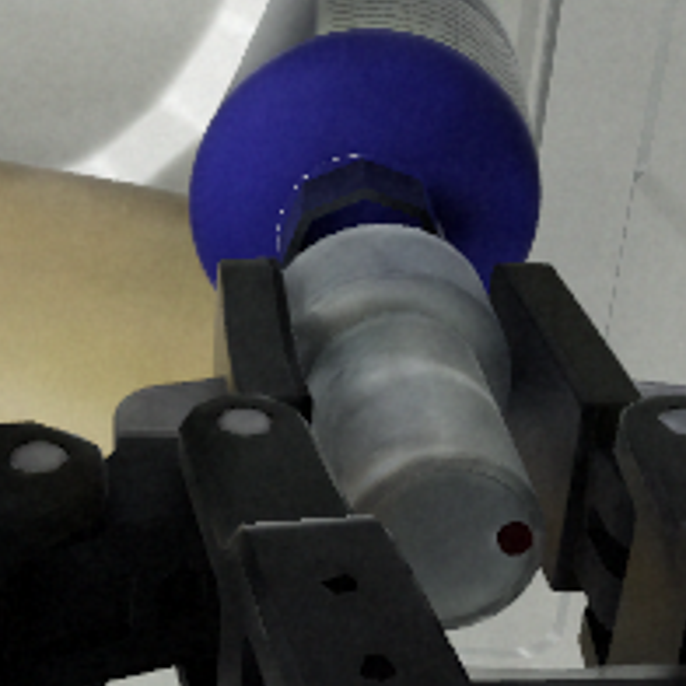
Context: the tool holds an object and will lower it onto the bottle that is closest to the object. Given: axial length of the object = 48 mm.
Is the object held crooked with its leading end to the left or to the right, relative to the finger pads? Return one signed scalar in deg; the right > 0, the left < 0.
0
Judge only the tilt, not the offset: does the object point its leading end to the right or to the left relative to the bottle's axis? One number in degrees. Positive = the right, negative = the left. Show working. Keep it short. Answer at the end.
Leading end at (374, 331)
30 mm back along its center line: (424, 452)
If it were straight, that would be at (387, 458)
The difference has a component of 37.3 px to the right
At about 9.95 px/mm, that's 37.3 / 9.95 = 3.7 mm
Its tail end leans asin(3.7 / 30) = 7° that way, so its leading end points to the left
Final answer: -7
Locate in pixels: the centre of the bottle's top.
(365, 268)
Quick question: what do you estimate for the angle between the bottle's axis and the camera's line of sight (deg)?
23 deg
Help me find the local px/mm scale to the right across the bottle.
7.6
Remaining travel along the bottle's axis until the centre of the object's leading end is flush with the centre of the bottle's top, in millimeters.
19.4 mm
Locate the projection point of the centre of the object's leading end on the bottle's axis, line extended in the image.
(371, 331)
